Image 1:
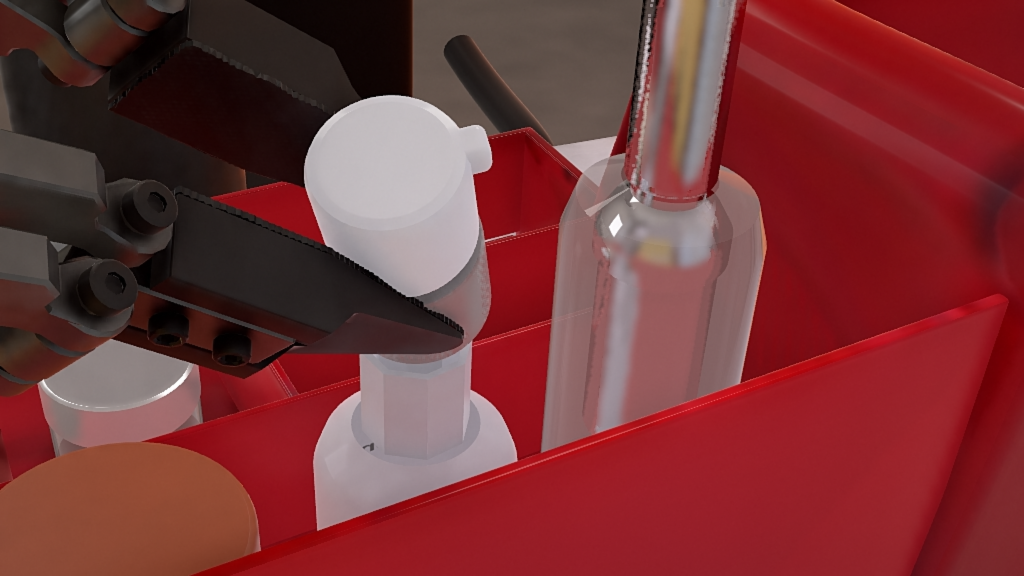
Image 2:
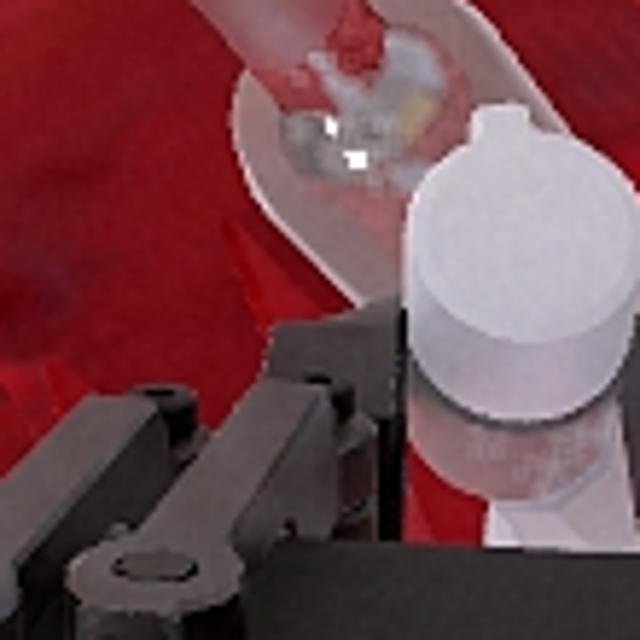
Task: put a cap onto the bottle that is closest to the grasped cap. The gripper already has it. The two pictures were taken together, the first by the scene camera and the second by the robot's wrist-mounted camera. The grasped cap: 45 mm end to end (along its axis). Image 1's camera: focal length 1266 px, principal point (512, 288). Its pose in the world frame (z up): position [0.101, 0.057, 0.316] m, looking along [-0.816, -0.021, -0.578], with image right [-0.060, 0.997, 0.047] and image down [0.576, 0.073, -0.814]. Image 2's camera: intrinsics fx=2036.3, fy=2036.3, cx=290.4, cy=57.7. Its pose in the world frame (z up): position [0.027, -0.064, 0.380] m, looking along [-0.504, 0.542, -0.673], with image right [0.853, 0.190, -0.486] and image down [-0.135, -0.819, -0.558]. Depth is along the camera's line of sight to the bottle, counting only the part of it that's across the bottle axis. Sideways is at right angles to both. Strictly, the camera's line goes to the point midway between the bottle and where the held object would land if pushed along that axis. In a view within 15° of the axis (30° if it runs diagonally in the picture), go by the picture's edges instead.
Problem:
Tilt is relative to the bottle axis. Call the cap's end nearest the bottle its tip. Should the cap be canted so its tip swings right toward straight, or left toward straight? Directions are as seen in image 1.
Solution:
Left

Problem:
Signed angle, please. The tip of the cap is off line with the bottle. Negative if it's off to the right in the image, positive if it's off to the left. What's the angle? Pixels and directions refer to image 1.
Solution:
-6°

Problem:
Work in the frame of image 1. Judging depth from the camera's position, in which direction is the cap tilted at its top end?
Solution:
Toward the camera's position
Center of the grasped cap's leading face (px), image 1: (419, 300)
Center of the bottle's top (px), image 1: (416, 343)
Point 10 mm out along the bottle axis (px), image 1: (416, 298)
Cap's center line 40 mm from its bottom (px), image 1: (389, 177)
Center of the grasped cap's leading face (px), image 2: (506, 399)
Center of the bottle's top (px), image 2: (541, 437)
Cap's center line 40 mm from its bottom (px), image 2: (525, 252)
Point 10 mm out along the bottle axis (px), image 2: (506, 400)
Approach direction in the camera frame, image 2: [0.49, 0.56, 0.67]
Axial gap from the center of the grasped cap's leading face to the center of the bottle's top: 9.3 mm
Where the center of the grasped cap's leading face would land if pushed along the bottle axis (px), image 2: (539, 434)
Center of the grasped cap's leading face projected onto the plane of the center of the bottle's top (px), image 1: (419, 342)
